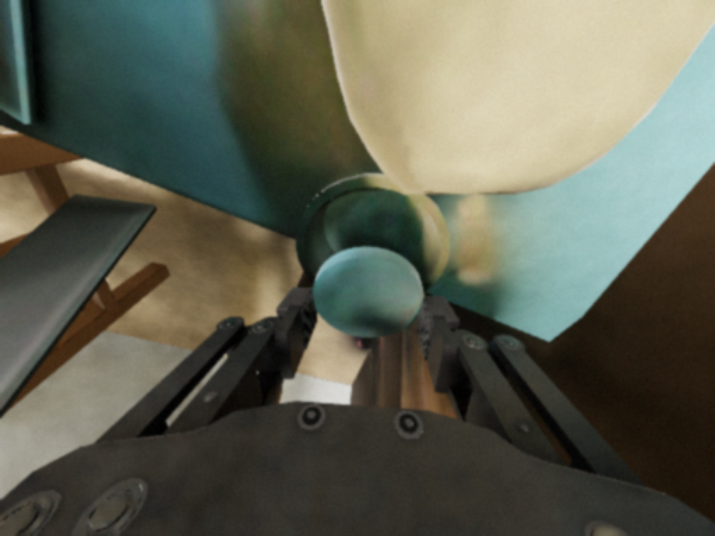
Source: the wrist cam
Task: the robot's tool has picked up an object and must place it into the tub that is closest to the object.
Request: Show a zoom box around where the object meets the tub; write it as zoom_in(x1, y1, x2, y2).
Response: zoom_in(260, 130, 500, 370)
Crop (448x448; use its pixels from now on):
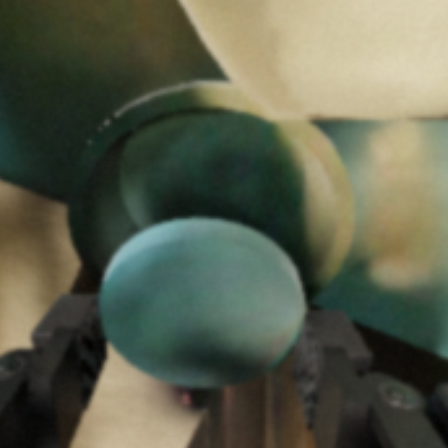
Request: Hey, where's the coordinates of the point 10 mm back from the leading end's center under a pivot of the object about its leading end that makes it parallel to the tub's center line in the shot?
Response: (199, 325)
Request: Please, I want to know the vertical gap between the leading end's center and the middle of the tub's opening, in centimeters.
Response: 1.7
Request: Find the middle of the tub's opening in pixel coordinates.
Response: (206, 234)
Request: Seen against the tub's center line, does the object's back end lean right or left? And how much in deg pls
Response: 1° right
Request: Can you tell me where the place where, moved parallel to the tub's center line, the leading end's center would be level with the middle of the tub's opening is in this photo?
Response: (205, 250)
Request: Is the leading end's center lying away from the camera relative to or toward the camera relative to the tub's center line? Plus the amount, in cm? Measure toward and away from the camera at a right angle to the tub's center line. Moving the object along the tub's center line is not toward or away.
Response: 0.5 cm away
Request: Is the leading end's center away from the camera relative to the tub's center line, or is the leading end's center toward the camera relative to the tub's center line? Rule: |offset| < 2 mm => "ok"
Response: Away
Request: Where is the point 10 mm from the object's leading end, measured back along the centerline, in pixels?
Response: (199, 326)
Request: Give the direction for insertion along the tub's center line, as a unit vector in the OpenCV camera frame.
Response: [0.09, -0.59, 0.80]
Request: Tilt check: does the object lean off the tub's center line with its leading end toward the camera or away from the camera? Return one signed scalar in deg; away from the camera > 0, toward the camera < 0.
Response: -2
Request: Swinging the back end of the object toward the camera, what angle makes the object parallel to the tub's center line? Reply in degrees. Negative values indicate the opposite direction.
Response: 2
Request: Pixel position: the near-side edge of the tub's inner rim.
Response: (216, 107)
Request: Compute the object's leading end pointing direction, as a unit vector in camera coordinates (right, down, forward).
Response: [0.07, -0.62, 0.78]
